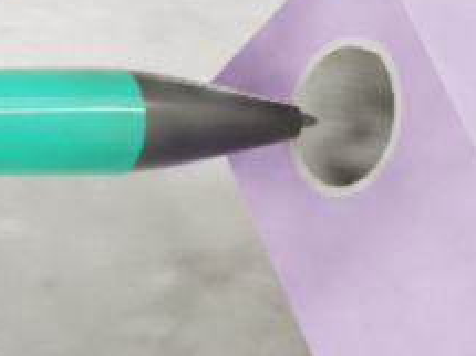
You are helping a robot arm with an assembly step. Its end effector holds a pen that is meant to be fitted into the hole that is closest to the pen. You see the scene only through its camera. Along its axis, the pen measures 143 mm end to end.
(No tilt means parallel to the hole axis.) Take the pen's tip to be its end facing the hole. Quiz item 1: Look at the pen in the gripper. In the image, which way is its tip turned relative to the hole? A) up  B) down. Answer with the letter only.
A

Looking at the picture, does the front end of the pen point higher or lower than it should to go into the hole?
higher

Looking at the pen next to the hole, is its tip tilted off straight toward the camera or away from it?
Its tip is tilted off toward the camera.

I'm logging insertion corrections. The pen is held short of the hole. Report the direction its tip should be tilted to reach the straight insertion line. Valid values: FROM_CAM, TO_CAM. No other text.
FROM_CAM

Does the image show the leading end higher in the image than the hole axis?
No

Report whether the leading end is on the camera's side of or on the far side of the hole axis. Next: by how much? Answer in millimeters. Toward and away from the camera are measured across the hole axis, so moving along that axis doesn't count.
Far side, 2.5 mm

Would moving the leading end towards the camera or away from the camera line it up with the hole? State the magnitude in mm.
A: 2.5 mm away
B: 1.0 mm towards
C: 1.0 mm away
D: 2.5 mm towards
D

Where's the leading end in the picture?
(314, 121)

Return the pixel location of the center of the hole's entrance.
(345, 114)

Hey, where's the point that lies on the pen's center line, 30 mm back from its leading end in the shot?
(65, 121)

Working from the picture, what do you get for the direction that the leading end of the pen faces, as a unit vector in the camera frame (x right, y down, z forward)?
[0.80, 0.04, 0.60]

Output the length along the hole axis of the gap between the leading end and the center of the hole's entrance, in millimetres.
1.7 mm

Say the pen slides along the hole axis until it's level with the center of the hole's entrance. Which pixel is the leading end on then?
(326, 123)

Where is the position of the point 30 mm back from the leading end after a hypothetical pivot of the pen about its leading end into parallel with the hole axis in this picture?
(91, 81)
